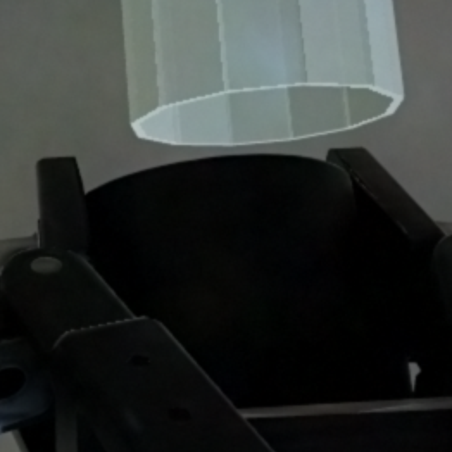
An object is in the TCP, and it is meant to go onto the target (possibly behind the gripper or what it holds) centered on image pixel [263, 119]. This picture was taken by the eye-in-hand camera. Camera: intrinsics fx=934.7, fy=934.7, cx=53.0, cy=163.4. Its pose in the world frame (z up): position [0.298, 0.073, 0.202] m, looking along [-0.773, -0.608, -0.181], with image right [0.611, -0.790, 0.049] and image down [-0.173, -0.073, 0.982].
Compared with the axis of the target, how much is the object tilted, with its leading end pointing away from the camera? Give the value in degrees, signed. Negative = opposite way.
7.6
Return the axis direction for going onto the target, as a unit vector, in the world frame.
[0.00, 0.00, -1.00]
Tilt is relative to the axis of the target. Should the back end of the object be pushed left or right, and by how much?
Left, 3.3°
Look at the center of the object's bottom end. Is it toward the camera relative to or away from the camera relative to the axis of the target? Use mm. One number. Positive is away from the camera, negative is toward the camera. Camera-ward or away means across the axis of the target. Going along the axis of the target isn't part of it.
13.8
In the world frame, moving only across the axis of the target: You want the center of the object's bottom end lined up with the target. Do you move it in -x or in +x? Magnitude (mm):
+x, 16.5 mm
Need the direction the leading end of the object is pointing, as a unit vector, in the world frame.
[-0.13, -0.06, -0.99]
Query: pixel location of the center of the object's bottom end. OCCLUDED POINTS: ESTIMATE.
(207,198)
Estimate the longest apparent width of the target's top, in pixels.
273 px
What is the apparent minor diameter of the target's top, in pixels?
57 px
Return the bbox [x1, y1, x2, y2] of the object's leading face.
[69, 151, 350, 233]
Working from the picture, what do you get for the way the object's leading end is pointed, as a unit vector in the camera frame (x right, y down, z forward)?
[-0.08, -0.95, 0.32]
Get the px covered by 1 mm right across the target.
6.6
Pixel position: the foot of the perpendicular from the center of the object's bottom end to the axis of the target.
(269,181)
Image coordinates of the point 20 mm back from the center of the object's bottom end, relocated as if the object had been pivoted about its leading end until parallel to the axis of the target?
(216,317)
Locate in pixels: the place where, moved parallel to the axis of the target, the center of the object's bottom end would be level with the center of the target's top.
(202,141)
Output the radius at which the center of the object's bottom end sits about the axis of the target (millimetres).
17.0 mm
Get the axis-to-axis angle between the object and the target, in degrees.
8.3 degrees
